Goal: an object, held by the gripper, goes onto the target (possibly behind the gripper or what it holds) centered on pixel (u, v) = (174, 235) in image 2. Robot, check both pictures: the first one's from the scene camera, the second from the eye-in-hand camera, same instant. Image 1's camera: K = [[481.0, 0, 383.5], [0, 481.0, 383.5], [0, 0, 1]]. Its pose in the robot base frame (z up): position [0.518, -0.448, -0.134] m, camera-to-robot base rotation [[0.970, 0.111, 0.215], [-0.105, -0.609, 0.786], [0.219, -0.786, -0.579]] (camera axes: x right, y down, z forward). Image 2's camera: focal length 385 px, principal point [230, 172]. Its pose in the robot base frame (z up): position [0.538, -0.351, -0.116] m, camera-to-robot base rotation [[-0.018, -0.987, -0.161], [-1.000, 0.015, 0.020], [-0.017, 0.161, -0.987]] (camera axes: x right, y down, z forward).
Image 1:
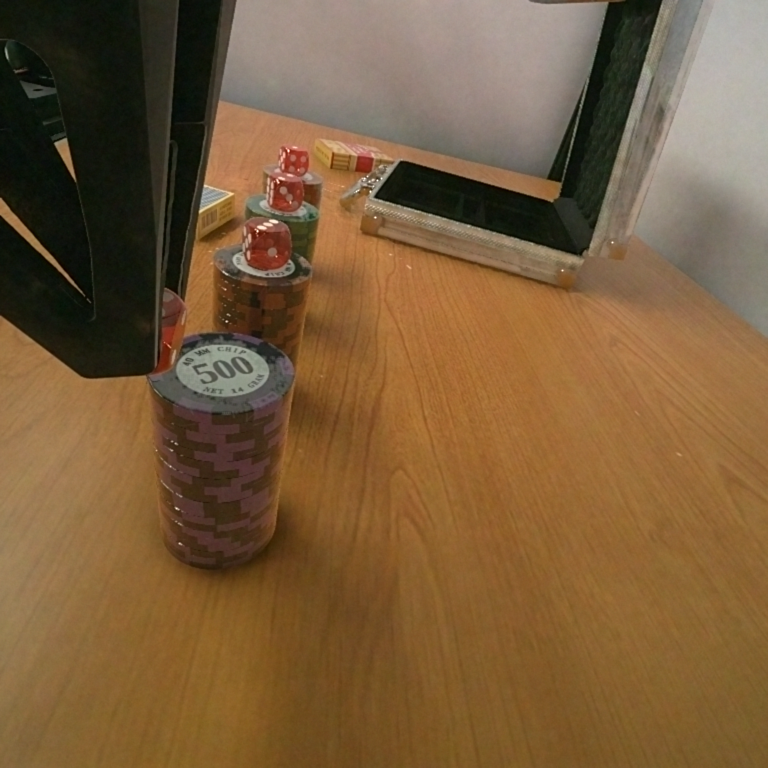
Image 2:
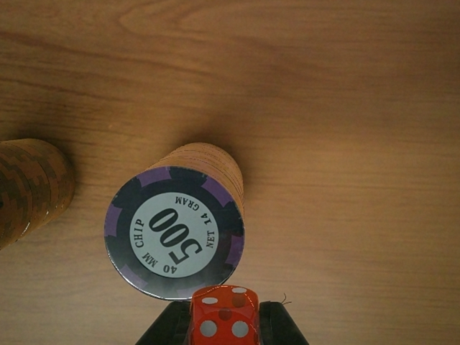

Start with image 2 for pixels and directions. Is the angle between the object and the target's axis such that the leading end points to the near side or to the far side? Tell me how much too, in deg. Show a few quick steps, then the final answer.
If it were straight, the object would be seen about 30° from end-on
It's seen about 23° from end-on
Its back end leans 30 - 23 = 7° to the near side, so its leading end points to the far side
=> 7° to the far side
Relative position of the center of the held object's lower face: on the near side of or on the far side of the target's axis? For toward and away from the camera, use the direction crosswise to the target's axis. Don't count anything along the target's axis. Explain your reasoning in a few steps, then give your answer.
Image 2: leading end at [225, 314], target at [174, 235]
Image 1: leading end at [141, 356], target at [224, 368]
Let g be the gap along the axis, d the offset away from image 2's camera, and s the offset to the right in image 2
s ≈ 18.2 mm
In image 2 it looks 12.2 mm out along the axis: 0.35 g + 0.91 d - 0.22 s = 12.2
In image 1 it looks 2.2 mm out along the axis: 0.8 g + 0.22 d - 0.55 s = 2.2
Solving: g = 11.6 mm, d = 13.3 mm
=> Far side
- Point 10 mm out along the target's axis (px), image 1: [225, 339]
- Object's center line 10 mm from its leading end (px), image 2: [224, 331]
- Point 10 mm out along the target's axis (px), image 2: [167, 248]
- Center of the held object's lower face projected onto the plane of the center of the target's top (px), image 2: [226, 292]
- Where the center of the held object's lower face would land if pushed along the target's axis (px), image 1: [144, 393]
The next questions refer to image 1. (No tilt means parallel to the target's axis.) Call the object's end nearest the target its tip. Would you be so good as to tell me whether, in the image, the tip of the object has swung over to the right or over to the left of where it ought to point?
It has swung 6° over to the left.
